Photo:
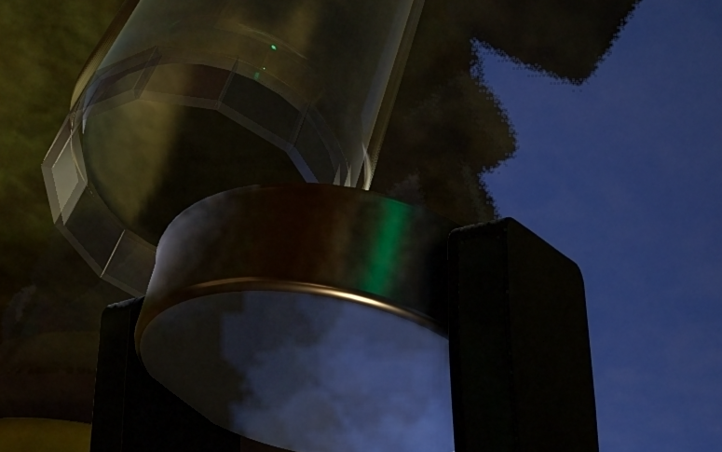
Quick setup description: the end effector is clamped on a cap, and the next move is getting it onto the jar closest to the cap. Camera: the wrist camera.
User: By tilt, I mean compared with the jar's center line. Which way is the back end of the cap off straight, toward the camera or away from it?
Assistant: Away from the camera, by 12.5°.
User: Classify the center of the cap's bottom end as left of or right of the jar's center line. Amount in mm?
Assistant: right, 20 mm
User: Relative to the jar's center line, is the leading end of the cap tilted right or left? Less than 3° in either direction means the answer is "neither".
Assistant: left
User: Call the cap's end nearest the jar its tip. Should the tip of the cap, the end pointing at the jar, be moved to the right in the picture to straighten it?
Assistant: Yes
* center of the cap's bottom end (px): [336, 293]
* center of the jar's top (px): [187, 218]
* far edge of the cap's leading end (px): [293, 366]
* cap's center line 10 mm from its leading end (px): [320, 365]
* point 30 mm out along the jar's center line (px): [104, 400]
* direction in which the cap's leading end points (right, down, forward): [0.20, -0.84, 0.49]
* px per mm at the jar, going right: 7.9
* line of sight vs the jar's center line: 46.0°
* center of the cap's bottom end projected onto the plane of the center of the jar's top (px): [345, 261]
